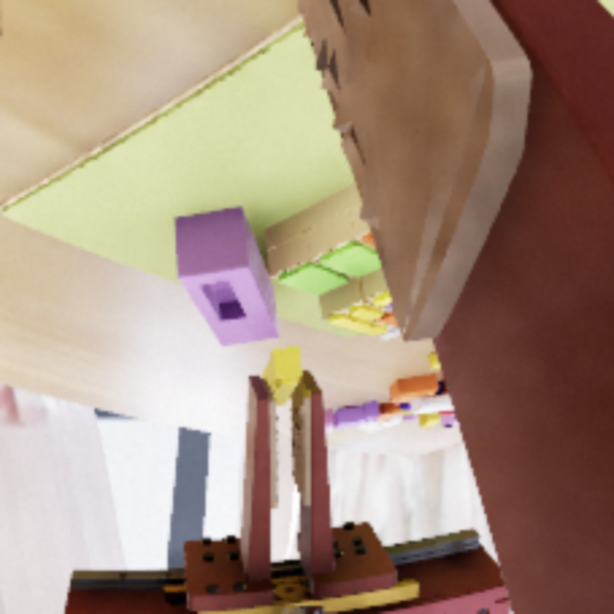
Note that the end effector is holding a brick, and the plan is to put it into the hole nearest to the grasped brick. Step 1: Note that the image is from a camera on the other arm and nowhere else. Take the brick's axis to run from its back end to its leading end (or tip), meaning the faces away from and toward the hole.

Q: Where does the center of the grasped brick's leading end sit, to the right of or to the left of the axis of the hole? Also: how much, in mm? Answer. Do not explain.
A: right, 15.1 mm

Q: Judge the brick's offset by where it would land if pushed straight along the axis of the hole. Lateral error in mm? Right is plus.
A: 15.1 mm

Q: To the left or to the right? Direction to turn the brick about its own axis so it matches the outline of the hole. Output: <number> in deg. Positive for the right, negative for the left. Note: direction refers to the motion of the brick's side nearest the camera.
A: -14.9

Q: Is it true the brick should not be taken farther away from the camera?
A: Yes
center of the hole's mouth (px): (224, 302)
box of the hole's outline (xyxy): [199, 280, 246, 321]
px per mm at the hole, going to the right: 3.2
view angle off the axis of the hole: 67.6°
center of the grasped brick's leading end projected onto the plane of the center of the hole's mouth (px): (272, 313)
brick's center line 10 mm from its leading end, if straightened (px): (282, 390)
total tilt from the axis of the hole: 1.3°
